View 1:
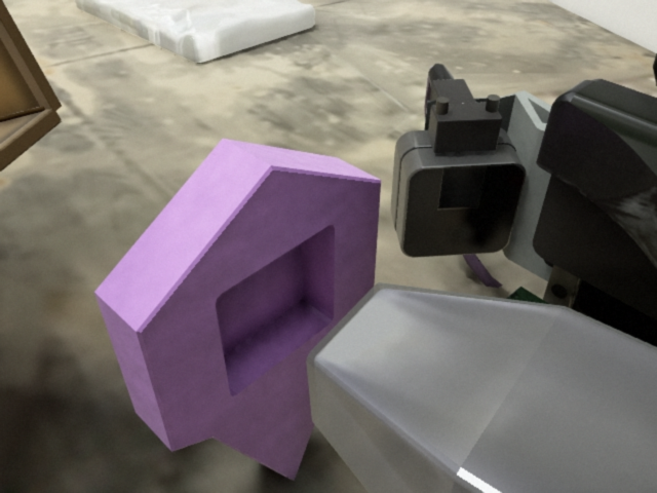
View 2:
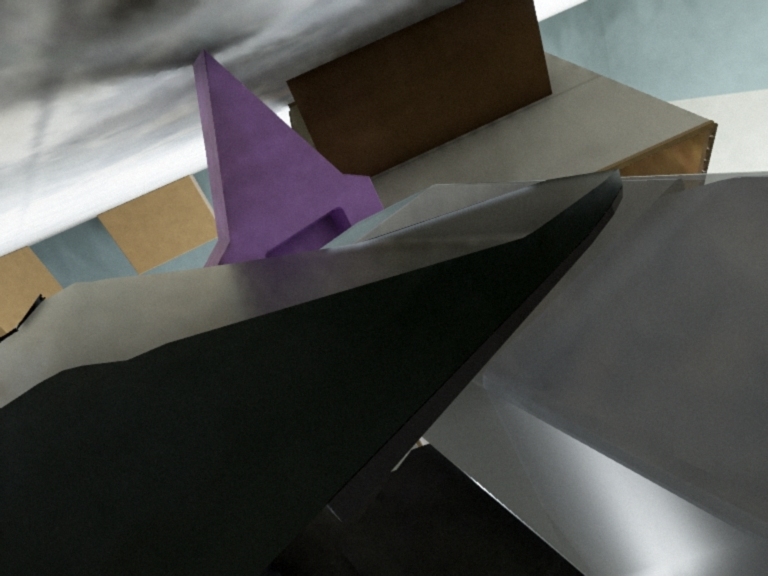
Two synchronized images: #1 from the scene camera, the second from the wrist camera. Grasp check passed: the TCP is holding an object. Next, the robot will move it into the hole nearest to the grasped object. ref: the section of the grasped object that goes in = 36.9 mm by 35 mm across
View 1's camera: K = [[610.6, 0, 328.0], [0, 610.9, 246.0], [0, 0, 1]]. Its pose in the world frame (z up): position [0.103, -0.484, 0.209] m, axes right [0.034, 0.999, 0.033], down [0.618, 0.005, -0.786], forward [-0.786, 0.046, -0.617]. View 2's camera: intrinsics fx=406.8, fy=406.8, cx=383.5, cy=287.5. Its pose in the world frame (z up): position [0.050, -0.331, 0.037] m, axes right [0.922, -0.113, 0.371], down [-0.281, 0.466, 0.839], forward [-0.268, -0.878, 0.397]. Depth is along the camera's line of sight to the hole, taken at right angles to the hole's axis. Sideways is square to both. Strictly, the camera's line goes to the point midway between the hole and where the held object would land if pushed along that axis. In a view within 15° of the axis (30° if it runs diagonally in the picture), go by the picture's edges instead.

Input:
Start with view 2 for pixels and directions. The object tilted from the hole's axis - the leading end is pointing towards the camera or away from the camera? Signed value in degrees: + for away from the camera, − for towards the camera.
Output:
4

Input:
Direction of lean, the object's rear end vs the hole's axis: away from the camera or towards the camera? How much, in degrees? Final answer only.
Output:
towards, 4°

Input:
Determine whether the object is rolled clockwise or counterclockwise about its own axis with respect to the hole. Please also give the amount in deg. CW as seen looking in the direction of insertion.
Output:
counterclockwise, 3°

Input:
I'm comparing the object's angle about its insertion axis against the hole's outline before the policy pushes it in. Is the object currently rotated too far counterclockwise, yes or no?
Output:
Yes.

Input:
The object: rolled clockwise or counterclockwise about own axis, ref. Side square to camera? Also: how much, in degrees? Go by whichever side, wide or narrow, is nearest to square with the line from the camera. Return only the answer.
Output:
clockwise, 36°

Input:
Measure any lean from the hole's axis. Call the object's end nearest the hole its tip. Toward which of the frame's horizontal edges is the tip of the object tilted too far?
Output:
Toward the top edge

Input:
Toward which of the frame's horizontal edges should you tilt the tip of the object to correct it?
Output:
Toward the bottom edge

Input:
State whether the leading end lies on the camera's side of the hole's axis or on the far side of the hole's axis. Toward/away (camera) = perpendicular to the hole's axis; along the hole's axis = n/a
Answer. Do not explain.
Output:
camera's side
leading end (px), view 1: (346, 352)
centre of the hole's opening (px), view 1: (282, 311)
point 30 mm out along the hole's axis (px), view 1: (363, 371)
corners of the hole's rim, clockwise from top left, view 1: (214, 298), (334, 221), (333, 320), (231, 399)
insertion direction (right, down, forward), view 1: [-0.72, -0.45, 0.53]
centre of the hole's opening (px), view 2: (325, 267)
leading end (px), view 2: (347, 272)
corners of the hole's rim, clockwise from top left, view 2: (262, 254), (340, 204), (377, 278), (310, 330)
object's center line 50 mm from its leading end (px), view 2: (422, 300)
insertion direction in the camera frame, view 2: [-0.59, -0.12, 0.80]
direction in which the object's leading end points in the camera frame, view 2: [-0.51, -0.19, 0.84]
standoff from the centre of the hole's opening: 22.2 mm
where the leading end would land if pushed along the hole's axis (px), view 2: (321, 268)
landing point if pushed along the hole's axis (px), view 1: (287, 309)
